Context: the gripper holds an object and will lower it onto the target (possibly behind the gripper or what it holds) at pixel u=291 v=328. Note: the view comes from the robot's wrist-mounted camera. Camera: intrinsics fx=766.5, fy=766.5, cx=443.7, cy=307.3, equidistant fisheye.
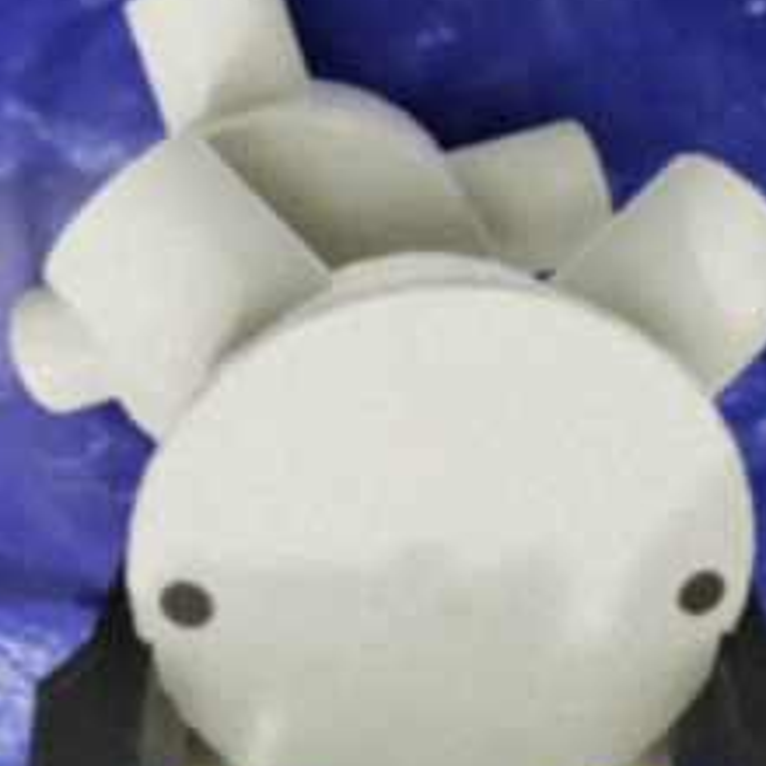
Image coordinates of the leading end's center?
(424, 478)
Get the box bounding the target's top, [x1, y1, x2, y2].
[84, 113, 505, 494]
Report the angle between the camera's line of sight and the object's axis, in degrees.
22
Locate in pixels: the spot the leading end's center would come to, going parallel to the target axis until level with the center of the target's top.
(413, 404)
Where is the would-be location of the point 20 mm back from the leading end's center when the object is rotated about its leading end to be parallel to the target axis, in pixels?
(441, 580)
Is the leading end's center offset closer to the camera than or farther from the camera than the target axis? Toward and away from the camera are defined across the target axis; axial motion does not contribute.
Farther
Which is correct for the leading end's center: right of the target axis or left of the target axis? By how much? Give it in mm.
18.9 mm right
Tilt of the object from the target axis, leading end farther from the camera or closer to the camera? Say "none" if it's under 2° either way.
Farther
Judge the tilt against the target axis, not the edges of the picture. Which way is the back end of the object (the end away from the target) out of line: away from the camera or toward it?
Toward it
